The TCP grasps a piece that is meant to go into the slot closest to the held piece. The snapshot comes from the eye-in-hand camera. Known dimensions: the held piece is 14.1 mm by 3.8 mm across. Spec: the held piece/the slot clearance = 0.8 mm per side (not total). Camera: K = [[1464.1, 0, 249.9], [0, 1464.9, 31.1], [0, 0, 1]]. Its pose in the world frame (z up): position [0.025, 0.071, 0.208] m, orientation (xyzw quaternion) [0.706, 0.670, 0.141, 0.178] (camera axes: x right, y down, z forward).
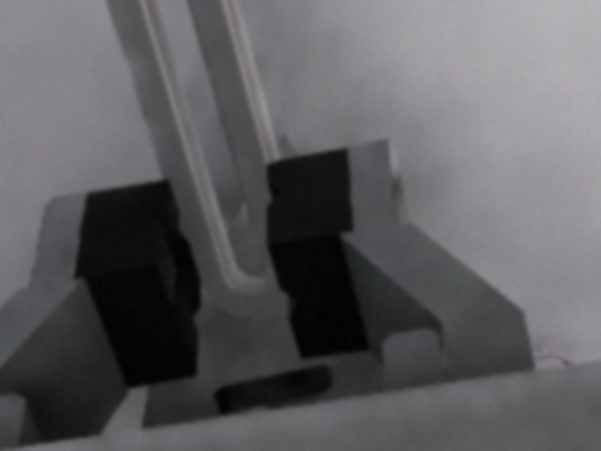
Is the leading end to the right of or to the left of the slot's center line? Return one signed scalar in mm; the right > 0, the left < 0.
2.2
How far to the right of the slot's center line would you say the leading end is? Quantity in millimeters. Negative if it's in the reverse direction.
2.2
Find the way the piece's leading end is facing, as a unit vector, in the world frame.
[0.98, 0.16, -0.08]
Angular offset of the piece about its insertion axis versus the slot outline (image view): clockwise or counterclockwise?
clockwise
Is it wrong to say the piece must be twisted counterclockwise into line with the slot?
No
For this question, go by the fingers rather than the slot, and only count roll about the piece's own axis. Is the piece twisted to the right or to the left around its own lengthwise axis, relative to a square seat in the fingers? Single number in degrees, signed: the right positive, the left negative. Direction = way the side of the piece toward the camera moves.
-10
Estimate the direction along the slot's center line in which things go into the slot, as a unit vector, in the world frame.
[0.97, 0.23, 0.00]
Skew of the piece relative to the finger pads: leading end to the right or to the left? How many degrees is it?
0°
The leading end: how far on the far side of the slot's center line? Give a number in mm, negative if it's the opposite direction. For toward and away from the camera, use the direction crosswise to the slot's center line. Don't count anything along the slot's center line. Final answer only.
4.6
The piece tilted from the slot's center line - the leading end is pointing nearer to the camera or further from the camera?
further
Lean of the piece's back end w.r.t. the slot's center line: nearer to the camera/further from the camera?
nearer
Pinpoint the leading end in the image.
(263, 313)
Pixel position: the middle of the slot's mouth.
(272, 389)
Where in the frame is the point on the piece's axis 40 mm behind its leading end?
(185, 46)
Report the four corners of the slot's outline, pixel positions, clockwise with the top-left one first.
(214, 387), (332, 362), (333, 390), (211, 416)
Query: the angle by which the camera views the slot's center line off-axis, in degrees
53°
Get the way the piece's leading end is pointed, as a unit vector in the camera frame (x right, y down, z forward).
[0.22, 0.84, 0.49]
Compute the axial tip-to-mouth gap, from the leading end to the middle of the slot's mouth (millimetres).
7.9 mm
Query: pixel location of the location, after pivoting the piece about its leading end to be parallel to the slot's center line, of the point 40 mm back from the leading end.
(162, 38)
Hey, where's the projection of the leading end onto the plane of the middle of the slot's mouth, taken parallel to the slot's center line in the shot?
(280, 361)
